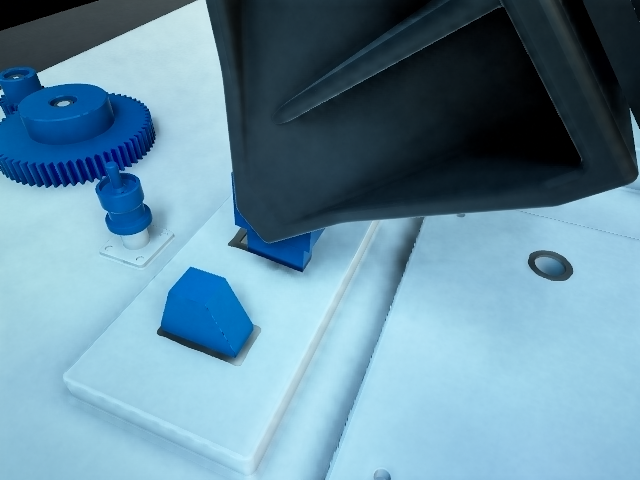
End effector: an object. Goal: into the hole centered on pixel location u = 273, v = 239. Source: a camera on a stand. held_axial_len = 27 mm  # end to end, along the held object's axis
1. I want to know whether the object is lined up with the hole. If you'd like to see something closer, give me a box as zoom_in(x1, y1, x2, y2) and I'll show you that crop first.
zoom_in(160, 180, 350, 370)
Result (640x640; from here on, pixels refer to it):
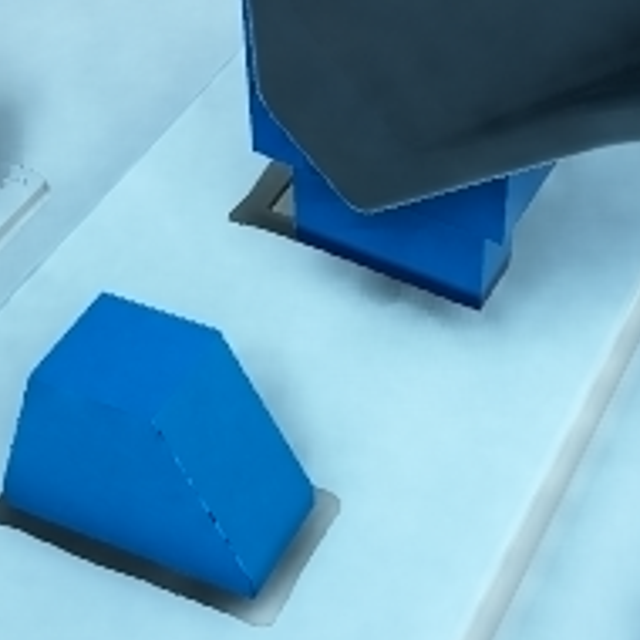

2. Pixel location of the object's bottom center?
(408, 244)

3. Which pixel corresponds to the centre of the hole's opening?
(380, 201)

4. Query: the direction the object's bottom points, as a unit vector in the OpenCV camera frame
[-0.08, 0.71, 0.70]

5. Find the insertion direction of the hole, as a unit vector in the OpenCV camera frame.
[-0.02, 0.74, 0.67]

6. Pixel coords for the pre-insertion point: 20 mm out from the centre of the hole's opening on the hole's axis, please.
(368, 24)

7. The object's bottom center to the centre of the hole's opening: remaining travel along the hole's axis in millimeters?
8.5 mm

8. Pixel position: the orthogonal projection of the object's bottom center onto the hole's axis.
(375, 130)

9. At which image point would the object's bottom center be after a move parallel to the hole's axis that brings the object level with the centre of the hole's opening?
(412, 317)

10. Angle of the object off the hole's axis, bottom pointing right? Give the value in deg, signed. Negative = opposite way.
-3.1

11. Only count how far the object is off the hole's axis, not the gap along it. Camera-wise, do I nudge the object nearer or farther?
farther

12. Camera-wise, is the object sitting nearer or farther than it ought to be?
nearer

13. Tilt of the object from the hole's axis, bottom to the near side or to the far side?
far side

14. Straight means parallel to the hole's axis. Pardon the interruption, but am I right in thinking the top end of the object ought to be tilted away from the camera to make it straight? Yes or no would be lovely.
Yes

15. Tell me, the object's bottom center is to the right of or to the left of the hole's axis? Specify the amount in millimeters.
2.1 mm right

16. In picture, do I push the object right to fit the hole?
No

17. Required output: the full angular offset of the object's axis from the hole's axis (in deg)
4.0
